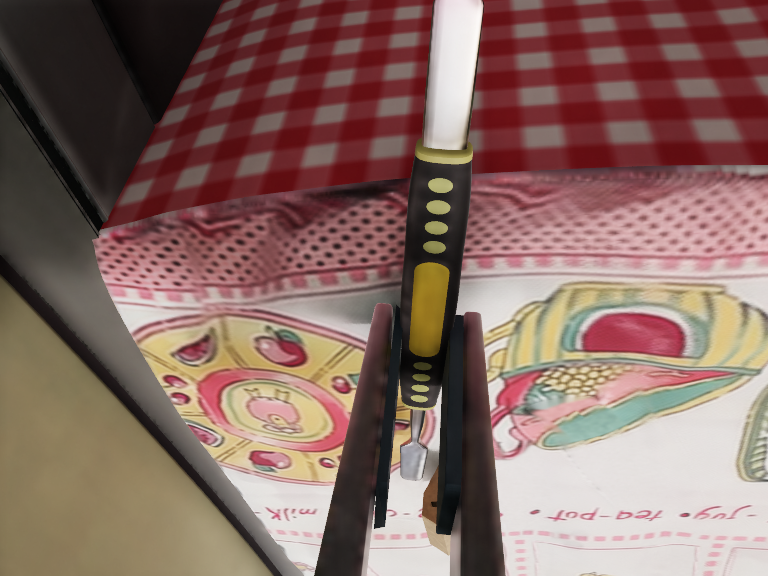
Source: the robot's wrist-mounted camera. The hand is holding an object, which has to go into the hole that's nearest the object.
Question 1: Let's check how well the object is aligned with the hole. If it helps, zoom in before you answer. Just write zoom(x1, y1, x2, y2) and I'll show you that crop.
zoom(350, 410, 480, 540)
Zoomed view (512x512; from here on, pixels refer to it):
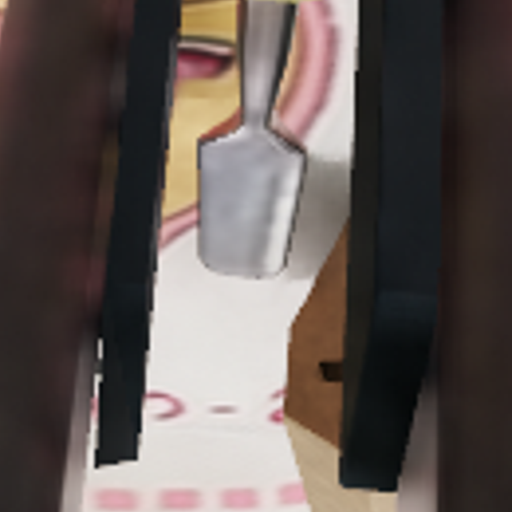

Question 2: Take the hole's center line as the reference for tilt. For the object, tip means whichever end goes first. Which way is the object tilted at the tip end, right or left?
Left

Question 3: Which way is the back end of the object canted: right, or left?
It's canted right.

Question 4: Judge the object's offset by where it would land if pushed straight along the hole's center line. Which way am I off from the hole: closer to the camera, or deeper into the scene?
Deeper into the scene.

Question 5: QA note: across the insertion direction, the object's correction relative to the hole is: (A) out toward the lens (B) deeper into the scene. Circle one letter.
A

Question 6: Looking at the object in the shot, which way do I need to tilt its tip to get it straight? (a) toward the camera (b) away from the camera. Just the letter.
a

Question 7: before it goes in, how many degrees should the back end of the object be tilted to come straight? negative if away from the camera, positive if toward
-3.3°

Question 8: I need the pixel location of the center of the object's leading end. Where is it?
[240, 276]

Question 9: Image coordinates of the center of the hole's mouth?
[365, 372]

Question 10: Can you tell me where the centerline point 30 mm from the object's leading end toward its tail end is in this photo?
[259, 84]

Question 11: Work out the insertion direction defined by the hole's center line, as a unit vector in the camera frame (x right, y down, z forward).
[0.17, 0.69, 0.71]

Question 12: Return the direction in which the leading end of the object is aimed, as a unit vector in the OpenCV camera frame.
[-0.02, 0.68, 0.73]

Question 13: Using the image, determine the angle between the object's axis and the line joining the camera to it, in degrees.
26.5°

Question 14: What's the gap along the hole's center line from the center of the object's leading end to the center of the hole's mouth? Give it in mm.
11.6 mm

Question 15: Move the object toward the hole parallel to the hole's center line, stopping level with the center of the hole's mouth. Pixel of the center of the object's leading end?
[260, 341]

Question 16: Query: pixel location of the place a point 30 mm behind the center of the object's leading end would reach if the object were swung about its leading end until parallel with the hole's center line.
[181, 80]
